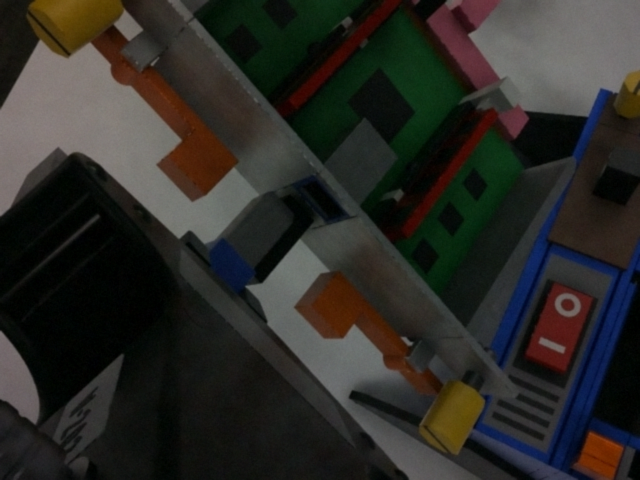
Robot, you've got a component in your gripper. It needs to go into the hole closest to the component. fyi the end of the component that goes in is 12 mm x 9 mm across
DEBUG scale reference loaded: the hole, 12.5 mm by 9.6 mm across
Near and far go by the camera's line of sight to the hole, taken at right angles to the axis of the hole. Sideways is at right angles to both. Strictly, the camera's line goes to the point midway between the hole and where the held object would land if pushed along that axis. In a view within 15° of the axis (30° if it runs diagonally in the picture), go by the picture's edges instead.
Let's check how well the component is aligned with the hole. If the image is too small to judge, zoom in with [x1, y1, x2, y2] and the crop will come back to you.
[190, 100, 400, 310]
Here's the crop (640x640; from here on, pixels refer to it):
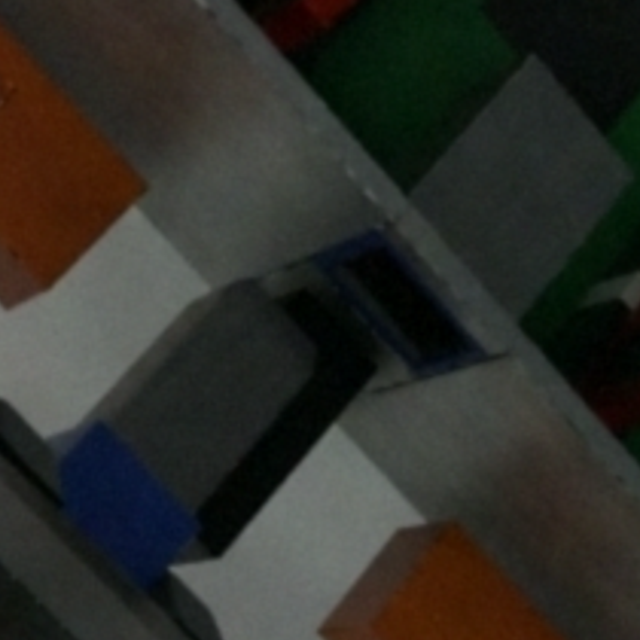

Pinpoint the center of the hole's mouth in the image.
(398, 307)

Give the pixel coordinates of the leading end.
(268, 318)

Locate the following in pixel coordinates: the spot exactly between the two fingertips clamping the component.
(36, 573)

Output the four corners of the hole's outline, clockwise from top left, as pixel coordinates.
(330, 269), (381, 248), (468, 347), (414, 363)

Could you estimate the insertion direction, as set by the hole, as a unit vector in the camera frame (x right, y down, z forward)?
[0.57, -0.69, 0.45]

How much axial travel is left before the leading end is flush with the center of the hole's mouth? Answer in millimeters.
8.6 mm

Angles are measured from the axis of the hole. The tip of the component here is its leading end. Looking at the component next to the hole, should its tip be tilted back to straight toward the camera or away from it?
Its tip should be tilted back toward the camera.

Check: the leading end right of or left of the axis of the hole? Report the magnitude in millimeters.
9.0 mm left

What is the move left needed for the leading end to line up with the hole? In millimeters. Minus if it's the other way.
-9.0

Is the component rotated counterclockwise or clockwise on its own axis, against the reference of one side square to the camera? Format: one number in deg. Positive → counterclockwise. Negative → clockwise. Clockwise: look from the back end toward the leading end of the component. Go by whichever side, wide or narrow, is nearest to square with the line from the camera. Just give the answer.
-14
